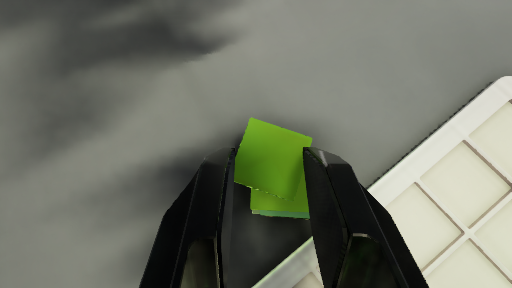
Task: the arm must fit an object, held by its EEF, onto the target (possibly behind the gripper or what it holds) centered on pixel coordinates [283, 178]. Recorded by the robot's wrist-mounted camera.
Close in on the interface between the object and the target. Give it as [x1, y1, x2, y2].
[200, 80, 350, 230]
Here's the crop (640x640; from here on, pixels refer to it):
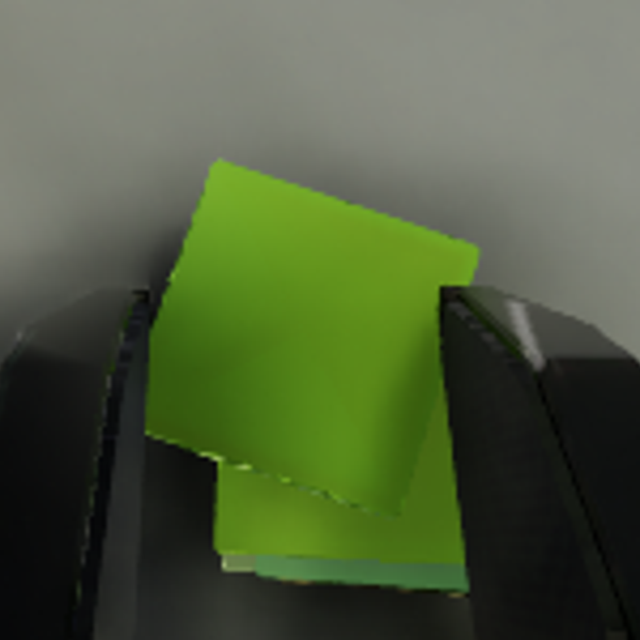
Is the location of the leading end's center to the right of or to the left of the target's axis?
left
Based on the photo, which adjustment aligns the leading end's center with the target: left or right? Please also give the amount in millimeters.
right, 5 mm
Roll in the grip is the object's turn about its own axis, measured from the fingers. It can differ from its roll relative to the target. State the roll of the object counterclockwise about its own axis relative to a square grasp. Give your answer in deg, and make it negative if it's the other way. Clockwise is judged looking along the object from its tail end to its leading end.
-17
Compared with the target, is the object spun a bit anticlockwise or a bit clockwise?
clockwise
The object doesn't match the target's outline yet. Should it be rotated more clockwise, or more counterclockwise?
It should be rotated more counterclockwise.
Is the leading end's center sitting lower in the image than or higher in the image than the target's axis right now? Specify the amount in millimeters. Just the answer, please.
higher, 7 mm
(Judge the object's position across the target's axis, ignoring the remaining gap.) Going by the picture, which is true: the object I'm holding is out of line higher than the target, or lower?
higher
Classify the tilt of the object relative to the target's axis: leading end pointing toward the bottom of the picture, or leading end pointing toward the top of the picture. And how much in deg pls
Unclear from this view: somewhere between 5 deg up and 26 deg down. I'd look again from closer, or from another side.
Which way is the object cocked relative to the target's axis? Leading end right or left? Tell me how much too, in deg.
Hard to tell from this view: probably between 11 deg left and 19 deg right. I'd look again from closer, or from another side.
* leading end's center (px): (301, 338)
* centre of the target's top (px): (355, 420)
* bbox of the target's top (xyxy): [212, 283, 495, 567]
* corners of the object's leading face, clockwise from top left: (214, 167), (475, 255), (393, 521), (119, 426)
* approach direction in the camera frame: [0.08, 0.24, 0.97]
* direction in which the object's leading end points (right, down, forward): [-0.03, 0.23, 0.97]
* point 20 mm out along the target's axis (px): (357, 391)
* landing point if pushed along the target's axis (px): (303, 350)
